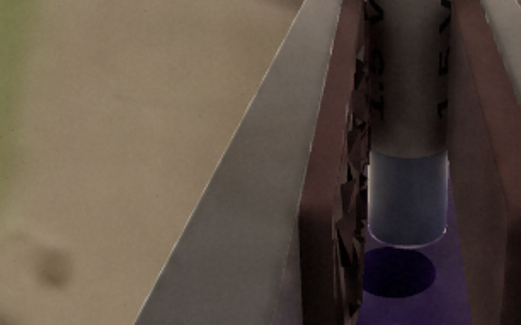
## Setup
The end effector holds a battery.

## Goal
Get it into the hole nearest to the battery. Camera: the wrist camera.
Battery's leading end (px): (407, 237)
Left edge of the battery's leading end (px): (368, 236)
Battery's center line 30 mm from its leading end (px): (410, 17)
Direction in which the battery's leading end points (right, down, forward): [-0.02, 0.92, 0.40]
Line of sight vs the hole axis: 53.6°
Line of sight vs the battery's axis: 57.8°
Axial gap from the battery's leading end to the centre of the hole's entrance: 2.4 mm
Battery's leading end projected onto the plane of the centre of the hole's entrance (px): (406, 251)
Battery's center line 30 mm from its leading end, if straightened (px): (417, 20)

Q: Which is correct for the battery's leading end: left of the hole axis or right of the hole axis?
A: Right

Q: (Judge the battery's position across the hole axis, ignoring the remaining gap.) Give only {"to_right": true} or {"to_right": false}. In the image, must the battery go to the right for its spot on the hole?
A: {"to_right": false}

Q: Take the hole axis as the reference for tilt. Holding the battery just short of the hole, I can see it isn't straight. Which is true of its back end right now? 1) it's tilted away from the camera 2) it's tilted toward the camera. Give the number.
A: 1

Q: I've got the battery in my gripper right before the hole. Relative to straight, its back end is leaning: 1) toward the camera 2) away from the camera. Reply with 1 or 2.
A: 2

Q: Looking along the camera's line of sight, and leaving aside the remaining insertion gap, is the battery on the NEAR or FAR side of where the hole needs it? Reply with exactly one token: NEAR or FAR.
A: FAR

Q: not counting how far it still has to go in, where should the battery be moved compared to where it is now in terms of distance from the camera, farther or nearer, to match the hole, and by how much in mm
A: nearer, 4.3 mm

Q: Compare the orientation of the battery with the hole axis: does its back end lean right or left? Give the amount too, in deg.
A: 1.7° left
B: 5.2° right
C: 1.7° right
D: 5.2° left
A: A
